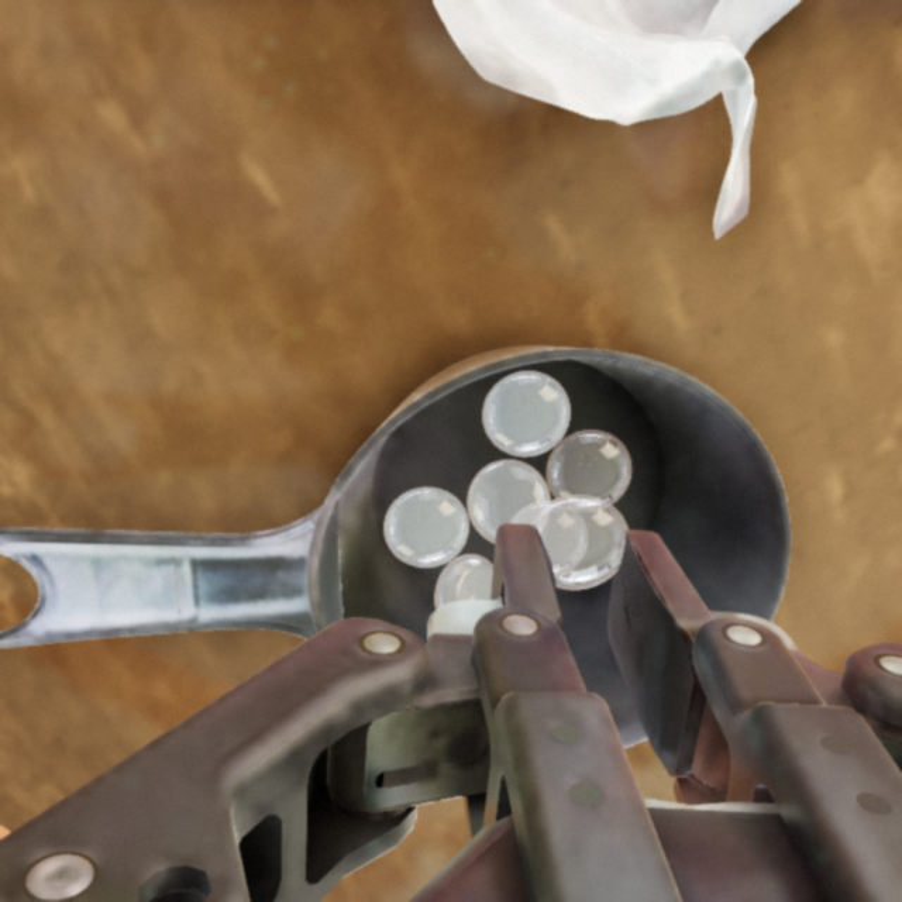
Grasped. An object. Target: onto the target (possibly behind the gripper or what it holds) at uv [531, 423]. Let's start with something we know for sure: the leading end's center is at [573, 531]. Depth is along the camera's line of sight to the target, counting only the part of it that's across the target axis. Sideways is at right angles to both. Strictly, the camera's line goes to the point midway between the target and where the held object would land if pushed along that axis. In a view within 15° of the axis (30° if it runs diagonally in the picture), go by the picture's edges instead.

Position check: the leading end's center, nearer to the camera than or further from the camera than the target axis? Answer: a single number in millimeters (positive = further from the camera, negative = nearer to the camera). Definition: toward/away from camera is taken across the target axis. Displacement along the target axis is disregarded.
10
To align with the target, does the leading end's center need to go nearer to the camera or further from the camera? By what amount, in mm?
10 mm nearer
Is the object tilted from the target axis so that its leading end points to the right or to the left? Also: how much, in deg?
8 degrees right
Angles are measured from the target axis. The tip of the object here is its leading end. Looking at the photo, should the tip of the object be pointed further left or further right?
It should be pointed further left.
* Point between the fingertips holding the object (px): [570, 577]
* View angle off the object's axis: 36 degrees
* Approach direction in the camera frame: [-0.09, -0.36, 0.93]
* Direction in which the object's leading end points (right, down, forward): [-0.01, -0.51, 0.86]
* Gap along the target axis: 33 mm
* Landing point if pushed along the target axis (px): [540, 464]
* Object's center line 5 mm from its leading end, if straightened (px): [579, 544]
